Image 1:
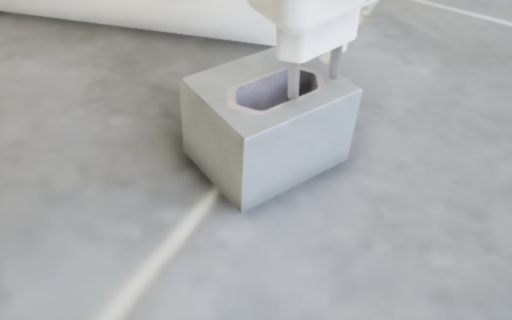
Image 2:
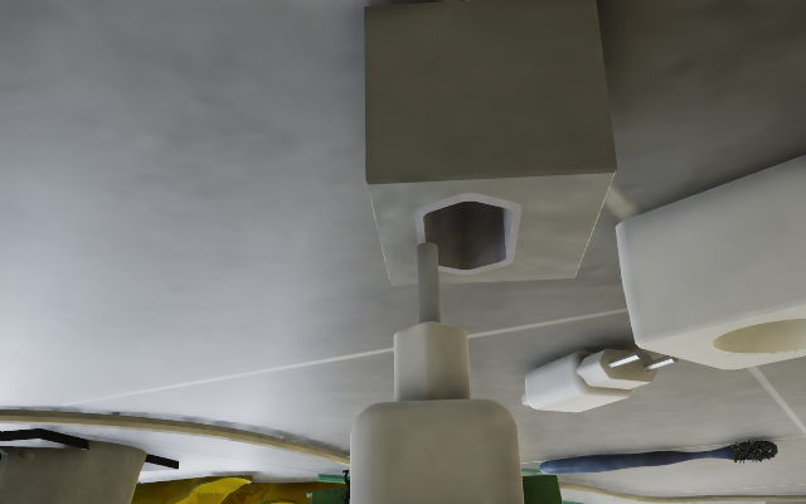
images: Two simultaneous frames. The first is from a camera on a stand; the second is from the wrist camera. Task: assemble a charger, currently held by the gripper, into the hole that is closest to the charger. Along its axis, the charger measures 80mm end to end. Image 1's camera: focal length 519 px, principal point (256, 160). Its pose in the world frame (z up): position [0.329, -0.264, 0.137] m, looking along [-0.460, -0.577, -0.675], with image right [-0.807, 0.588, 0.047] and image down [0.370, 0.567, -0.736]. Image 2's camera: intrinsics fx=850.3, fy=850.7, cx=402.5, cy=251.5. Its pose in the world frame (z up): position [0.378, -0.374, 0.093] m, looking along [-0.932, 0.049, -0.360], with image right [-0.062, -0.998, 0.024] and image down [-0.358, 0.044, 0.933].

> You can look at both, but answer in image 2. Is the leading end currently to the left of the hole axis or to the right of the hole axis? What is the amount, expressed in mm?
8 mm left
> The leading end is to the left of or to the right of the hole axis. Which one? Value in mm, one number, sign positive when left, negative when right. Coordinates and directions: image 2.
8
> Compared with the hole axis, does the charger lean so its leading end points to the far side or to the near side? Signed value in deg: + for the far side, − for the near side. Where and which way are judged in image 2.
6
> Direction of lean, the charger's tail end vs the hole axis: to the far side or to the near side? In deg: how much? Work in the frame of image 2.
6 deg to the near side
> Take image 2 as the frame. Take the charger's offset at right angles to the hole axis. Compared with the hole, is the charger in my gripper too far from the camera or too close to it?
It's too far from the camera.
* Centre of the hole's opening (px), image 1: (277, 88)
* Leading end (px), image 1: (314, 86)
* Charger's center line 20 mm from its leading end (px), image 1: (317, 35)
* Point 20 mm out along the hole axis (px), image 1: (281, 36)
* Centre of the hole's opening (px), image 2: (467, 238)
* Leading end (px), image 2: (428, 267)
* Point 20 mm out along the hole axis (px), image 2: (473, 343)
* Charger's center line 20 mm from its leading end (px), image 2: (431, 364)
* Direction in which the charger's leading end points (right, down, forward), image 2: [-0.02, -0.89, 0.45]
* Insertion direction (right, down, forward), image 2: [-0.02, -0.93, 0.36]
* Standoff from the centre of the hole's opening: 2 mm
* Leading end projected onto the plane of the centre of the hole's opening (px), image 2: (427, 259)
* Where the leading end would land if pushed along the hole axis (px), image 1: (313, 90)
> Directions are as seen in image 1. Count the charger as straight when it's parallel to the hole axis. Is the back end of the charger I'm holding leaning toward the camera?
Yes.
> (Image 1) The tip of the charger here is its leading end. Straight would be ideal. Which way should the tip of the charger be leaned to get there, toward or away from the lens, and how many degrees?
Toward the lens, 4°
